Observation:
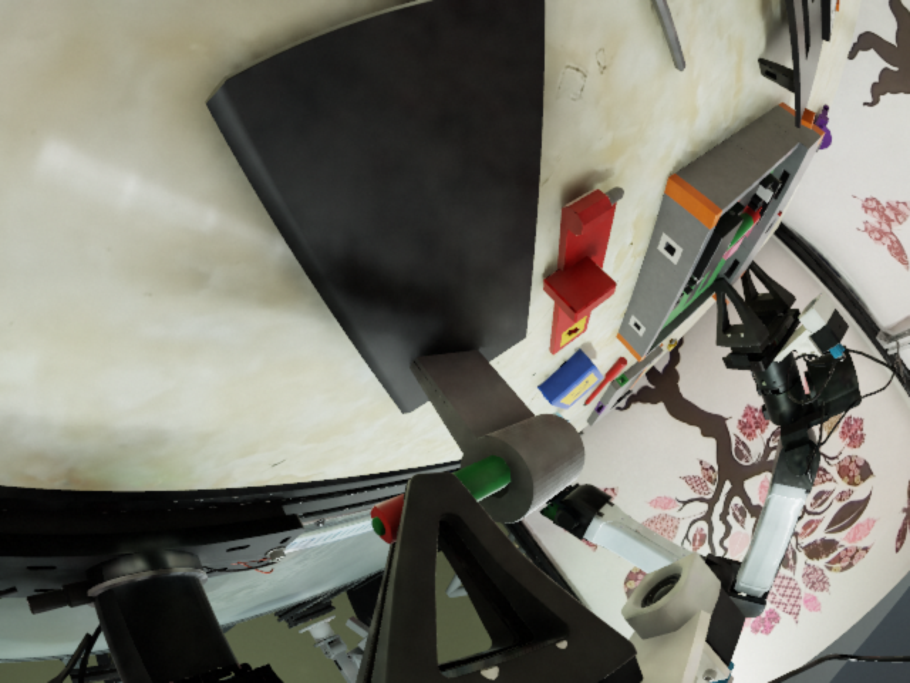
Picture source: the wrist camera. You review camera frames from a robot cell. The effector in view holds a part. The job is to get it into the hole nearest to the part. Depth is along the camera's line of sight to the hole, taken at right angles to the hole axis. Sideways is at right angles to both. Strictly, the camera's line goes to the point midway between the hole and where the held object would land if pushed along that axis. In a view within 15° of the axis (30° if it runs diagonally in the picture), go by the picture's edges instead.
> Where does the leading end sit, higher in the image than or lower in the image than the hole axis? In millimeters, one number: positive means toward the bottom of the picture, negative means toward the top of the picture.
-2.8
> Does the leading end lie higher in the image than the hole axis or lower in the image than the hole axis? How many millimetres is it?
2.8 mm higher
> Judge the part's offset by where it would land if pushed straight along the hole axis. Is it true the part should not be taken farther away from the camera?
No
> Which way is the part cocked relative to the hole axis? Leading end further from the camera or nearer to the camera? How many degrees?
9° nearer
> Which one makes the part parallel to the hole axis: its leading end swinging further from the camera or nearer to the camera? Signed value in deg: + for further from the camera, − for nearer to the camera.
9
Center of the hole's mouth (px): [494, 481]
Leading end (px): [499, 470]
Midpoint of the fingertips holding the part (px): [428, 490]
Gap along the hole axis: 0.9 mm
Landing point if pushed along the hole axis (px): [500, 469]
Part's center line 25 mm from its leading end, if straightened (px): [452, 493]
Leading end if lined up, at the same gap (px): [492, 482]
